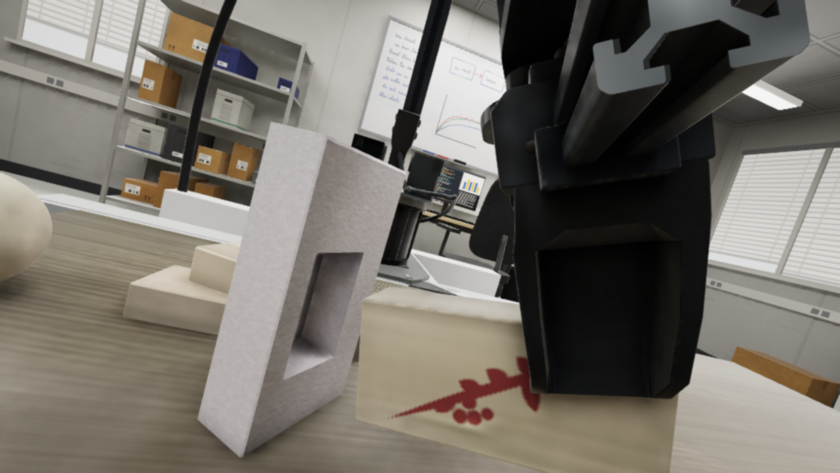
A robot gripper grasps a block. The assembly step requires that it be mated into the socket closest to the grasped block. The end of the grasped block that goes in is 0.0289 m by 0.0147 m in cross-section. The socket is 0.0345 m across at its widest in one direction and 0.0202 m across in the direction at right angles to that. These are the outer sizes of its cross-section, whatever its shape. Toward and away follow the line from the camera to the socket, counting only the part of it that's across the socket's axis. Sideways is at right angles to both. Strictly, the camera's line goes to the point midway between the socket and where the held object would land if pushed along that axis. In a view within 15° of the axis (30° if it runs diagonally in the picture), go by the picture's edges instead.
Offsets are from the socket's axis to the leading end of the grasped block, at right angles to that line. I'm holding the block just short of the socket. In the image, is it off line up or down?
down
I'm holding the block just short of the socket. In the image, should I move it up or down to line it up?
up
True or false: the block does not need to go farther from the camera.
False
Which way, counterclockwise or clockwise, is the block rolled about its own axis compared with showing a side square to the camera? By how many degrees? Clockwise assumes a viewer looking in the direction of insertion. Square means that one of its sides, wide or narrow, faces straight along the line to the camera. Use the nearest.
counterclockwise, 25 degrees
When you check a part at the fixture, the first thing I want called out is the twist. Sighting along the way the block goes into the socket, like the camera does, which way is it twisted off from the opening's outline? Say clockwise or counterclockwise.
counterclockwise
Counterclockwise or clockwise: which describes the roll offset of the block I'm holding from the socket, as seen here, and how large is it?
Counterclockwise, 3°.
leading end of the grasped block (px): (372, 348)
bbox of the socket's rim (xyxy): [282, 252, 364, 381]
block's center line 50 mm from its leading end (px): (594, 393)
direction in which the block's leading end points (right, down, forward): [-0.95, -0.08, 0.30]
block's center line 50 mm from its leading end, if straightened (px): (586, 466)
